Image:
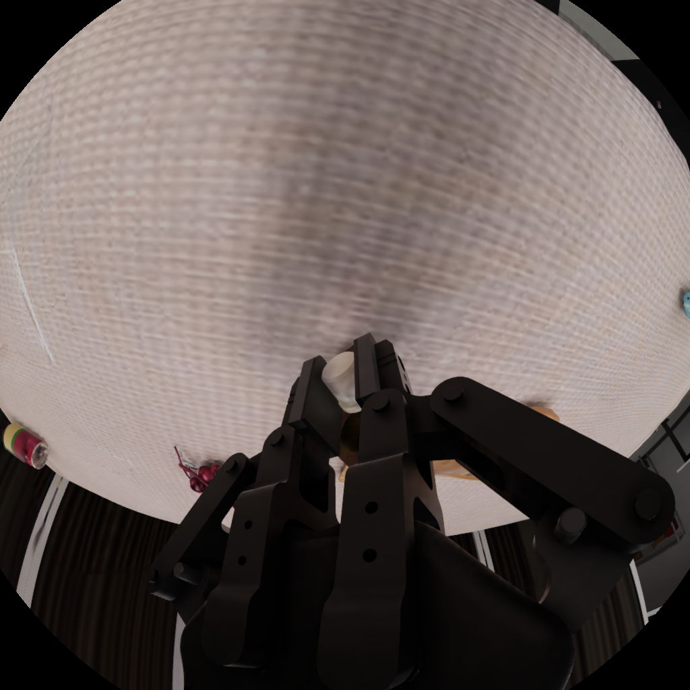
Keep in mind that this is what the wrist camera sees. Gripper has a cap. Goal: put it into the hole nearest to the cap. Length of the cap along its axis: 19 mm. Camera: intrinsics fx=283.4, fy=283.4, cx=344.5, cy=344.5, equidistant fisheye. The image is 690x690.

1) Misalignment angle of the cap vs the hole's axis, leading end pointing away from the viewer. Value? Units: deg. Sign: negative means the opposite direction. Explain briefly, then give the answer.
Leading end at (360, 397)
10 mm back along its center line: (348, 380)
If it were straight, that would be at (344, 384)
The difference has a component of 0.2 px toward the viewer
At about 1.43 px/mm, that's 0.2 / 1.43 = 0.1 mm
Its back end leans asin(0.1 / 10) = 1° that way, so its leading end points away from the viewer
Answer: 1
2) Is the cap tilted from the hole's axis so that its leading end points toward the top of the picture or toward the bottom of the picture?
Down
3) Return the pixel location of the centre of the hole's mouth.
(359, 428)
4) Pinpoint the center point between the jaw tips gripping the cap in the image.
(348, 373)
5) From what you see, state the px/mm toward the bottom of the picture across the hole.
2.3
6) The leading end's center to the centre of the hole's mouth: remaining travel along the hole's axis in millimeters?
11.7 mm
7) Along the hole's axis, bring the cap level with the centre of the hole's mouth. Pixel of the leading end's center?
(377, 410)
